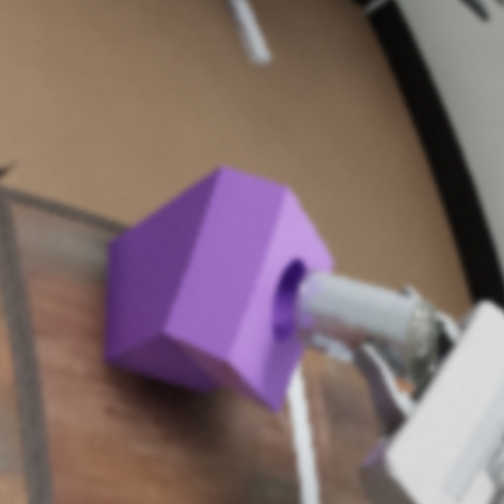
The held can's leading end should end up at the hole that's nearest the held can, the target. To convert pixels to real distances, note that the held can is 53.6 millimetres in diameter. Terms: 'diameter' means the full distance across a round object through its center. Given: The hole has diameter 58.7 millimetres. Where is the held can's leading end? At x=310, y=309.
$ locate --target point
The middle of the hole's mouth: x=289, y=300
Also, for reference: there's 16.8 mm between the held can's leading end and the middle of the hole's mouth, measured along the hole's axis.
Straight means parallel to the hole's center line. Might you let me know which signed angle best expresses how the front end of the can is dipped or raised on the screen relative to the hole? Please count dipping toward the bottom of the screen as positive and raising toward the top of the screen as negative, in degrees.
+7°
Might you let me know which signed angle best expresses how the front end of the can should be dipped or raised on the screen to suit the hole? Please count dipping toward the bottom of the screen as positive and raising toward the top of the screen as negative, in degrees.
-7°
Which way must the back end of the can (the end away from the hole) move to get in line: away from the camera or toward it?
Away from the camera
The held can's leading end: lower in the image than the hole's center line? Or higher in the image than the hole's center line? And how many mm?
Can't tell exactly from this view: probably between 7.0 mm higher and 4.0 mm lower. I'd look again from closer, or from another side.
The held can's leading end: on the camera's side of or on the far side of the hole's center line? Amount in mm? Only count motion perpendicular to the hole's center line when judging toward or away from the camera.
Hard to tell from this view: somewhere between 15.0 mm to the camera's side and 12.0 mm to the far side. I'd look again from closer, or from another side.
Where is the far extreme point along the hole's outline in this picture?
x=303, y=306
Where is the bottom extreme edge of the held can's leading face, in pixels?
x=304, y=348
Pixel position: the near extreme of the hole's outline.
x=274, y=294
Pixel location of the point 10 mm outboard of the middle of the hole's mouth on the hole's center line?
x=302, y=306
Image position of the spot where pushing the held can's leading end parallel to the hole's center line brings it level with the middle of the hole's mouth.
x=289, y=299
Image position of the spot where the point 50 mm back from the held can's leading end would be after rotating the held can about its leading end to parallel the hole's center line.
x=374, y=338
